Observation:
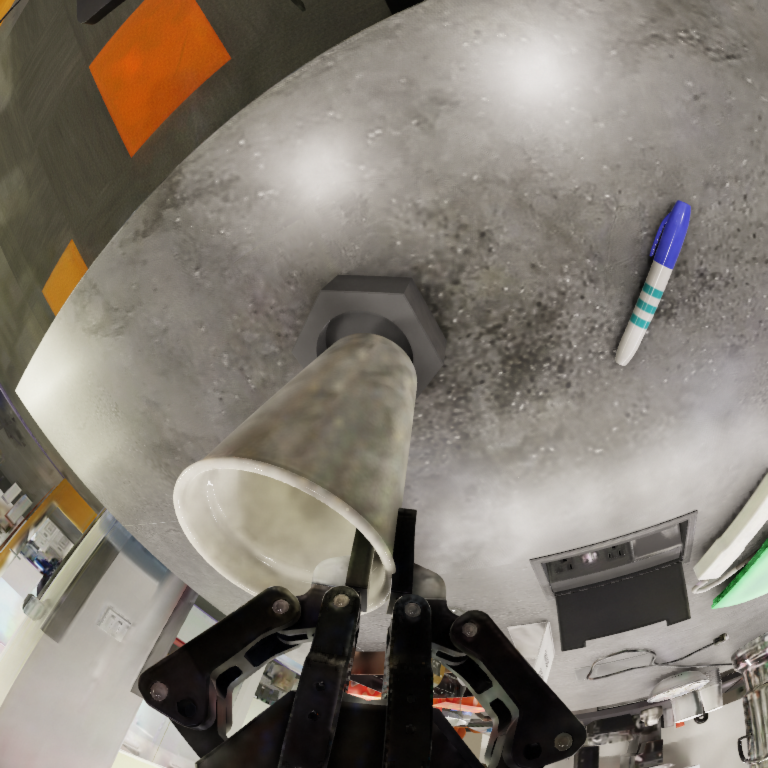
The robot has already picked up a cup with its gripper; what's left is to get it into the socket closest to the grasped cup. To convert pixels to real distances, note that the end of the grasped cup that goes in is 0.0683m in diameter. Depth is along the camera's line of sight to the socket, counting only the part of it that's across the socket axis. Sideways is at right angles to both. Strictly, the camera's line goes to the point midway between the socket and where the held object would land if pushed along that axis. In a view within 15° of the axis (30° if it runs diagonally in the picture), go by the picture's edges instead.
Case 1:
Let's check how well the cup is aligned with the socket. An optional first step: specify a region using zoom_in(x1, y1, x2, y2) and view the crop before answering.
zoom_in(180, 240, 620, 680)
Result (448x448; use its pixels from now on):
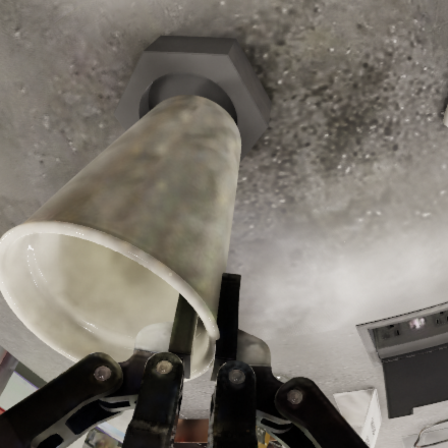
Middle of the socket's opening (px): (186, 119)
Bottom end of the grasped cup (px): (192, 140)
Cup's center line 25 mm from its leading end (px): (182, 159)
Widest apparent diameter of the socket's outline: 101 px
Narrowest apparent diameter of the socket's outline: 86 px
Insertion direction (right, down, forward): [0.20, -0.52, 0.83]
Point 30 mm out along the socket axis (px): (175, 141)
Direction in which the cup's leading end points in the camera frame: [0.21, -0.46, 0.86]
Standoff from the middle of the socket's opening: 26.8 mm
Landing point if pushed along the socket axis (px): (201, 121)
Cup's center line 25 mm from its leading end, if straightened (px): (182, 161)
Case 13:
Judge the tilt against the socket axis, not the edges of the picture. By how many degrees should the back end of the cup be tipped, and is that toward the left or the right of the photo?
2°, toward the right.
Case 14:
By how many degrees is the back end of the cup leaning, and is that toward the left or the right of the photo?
2°, toward the left.
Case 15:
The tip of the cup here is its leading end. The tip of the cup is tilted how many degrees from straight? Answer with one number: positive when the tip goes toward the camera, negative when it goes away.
-3°
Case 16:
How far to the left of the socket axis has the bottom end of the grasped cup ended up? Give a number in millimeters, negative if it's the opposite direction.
-9.5
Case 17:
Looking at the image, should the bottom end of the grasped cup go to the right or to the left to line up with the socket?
Left
